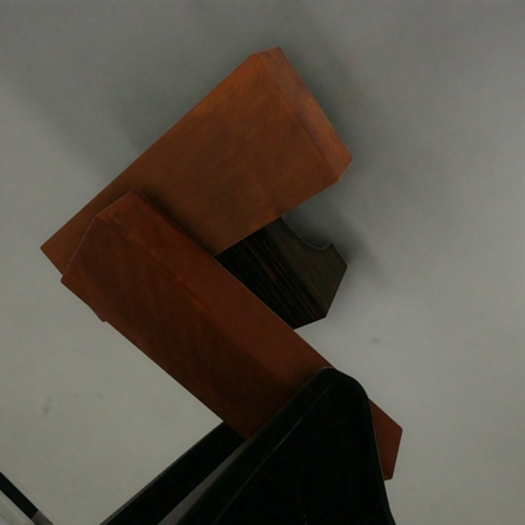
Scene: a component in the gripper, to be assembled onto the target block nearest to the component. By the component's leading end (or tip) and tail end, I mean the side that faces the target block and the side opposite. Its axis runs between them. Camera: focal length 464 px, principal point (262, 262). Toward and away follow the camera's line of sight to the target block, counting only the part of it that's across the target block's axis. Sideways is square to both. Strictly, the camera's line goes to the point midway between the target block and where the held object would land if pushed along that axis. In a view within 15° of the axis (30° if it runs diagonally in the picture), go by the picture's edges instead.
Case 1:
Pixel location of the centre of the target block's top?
(253, 290)

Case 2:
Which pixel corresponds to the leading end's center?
(244, 335)

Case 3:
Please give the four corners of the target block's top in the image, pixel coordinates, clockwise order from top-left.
(183, 263), (256, 219), (328, 319), (250, 348)

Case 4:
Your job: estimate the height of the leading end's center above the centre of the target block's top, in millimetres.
15.4 mm

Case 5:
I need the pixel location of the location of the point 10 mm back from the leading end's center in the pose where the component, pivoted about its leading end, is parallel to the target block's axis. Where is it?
(228, 360)

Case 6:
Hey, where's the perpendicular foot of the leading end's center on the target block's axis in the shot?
(230, 321)

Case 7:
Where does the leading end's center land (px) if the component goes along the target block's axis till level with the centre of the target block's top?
(265, 303)

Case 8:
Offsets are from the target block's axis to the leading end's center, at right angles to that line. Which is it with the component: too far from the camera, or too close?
Too far from the camera, 1.6 mm.

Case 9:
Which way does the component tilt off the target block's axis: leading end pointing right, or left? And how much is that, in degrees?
0°

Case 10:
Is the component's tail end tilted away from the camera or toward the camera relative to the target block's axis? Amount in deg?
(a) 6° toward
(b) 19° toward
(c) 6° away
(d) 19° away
c

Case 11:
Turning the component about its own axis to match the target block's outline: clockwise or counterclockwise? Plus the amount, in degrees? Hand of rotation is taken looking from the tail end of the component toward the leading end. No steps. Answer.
Clockwise, 13°
